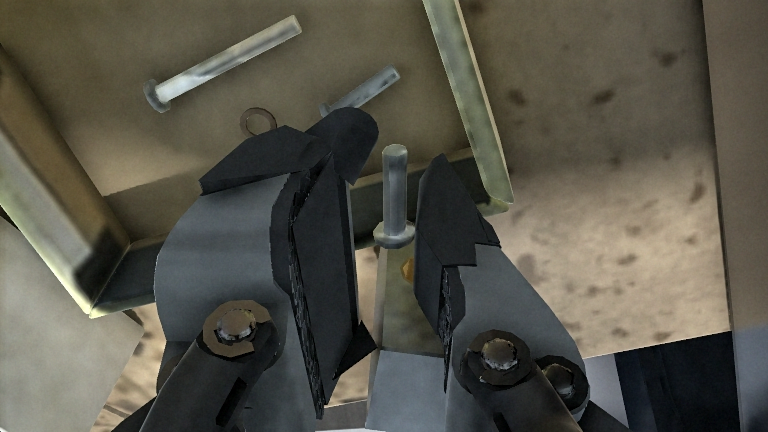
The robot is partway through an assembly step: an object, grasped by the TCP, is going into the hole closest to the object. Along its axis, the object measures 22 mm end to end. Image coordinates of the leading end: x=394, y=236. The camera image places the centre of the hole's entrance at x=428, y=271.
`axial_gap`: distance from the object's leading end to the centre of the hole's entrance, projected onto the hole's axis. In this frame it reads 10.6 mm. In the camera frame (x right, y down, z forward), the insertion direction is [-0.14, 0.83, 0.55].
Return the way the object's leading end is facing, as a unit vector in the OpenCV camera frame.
[0.01, 0.78, 0.63]

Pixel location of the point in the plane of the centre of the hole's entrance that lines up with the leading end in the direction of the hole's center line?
x=387, y=272

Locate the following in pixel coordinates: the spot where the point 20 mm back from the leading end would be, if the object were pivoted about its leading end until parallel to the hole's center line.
x=409, y=157

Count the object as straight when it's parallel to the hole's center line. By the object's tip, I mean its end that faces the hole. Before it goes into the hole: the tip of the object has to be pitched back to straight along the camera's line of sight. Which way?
Toward the lens

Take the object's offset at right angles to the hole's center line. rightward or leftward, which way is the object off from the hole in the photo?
leftward

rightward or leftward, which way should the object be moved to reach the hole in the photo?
rightward

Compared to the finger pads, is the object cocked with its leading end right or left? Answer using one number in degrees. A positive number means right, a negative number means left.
-1

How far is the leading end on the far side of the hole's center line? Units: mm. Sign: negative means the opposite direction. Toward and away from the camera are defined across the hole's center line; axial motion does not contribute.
-3.9

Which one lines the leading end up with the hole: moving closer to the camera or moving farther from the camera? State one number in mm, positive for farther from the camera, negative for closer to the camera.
3.9

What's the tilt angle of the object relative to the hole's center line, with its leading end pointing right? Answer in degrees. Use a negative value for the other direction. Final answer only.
8

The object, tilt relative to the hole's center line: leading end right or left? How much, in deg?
Right, 8 degrees
